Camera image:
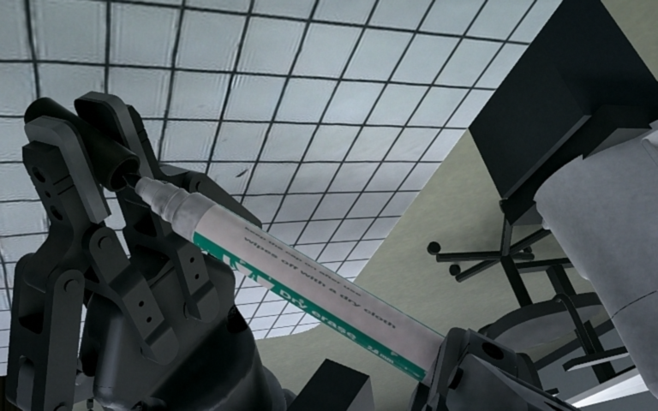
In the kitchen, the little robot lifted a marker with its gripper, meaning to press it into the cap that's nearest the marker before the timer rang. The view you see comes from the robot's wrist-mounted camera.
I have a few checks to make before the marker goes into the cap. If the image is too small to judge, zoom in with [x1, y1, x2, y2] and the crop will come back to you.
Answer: [80, 130, 180, 230]
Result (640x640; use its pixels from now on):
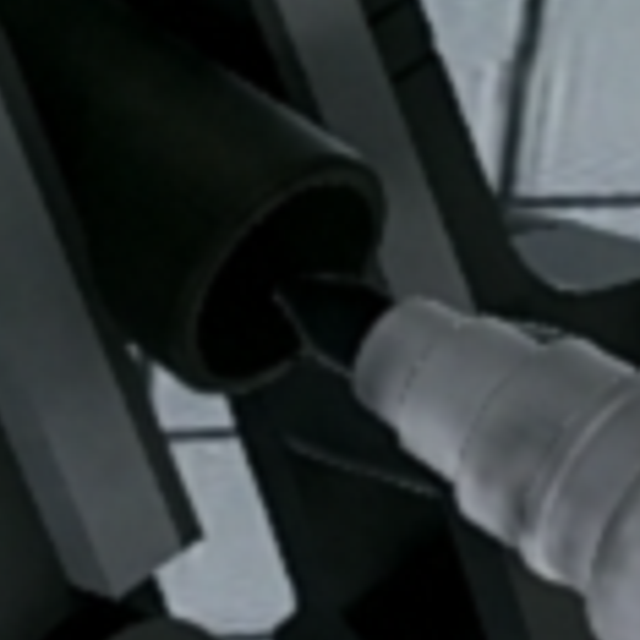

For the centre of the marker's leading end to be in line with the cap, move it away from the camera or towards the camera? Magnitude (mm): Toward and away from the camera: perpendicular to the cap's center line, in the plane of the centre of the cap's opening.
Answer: Away, 2 mm

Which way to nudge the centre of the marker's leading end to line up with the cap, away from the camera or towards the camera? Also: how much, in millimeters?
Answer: Away, 2 mm

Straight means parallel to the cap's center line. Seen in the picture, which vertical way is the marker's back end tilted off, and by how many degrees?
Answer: Up, 4.3°

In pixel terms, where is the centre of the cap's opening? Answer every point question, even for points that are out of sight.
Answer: [286, 281]

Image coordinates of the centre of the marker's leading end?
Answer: [282, 283]

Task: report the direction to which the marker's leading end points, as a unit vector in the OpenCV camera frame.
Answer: [-0.85, -0.48, 0.22]

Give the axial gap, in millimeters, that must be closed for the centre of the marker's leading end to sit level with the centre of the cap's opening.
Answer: 1 mm

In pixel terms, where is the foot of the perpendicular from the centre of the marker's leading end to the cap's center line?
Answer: [297, 288]

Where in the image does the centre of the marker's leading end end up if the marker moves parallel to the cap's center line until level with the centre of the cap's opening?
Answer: [272, 275]

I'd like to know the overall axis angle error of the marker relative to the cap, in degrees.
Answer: 4.5 deg
